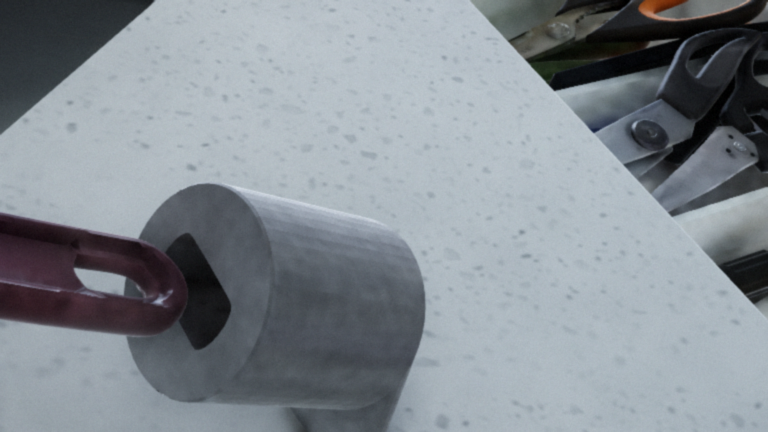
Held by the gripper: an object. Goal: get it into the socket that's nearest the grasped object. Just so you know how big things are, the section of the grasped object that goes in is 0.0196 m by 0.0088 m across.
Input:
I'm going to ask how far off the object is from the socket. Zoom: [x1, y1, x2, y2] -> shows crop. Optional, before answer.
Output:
[0, 102, 330, 432]
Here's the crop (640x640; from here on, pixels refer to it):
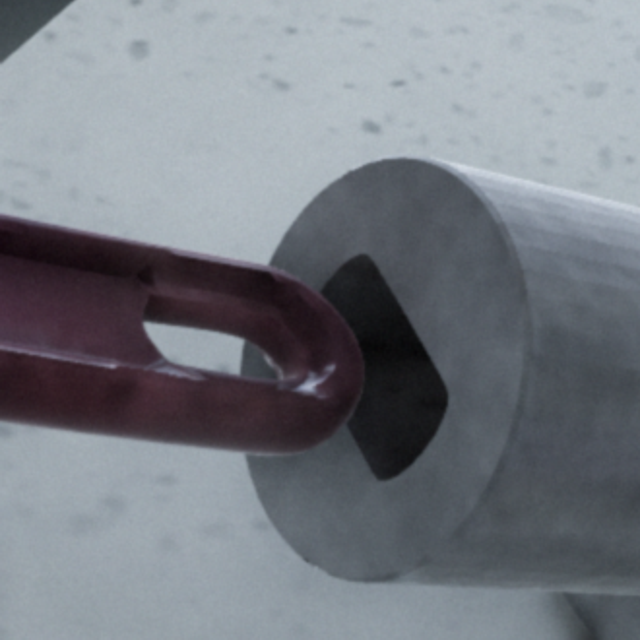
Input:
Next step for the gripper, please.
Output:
Twist the object 10° counterclockwise, as seen from its tail end. Then guide it straight in.
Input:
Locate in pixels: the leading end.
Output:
(345, 373)
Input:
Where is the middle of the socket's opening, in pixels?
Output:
(373, 365)
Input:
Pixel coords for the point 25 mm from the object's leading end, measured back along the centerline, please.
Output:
(132, 338)
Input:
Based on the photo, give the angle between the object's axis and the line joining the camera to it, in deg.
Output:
50°
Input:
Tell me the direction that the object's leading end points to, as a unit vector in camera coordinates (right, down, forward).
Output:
[0.64, 0.17, 0.75]
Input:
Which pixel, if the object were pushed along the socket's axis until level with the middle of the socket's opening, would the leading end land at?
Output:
(363, 375)
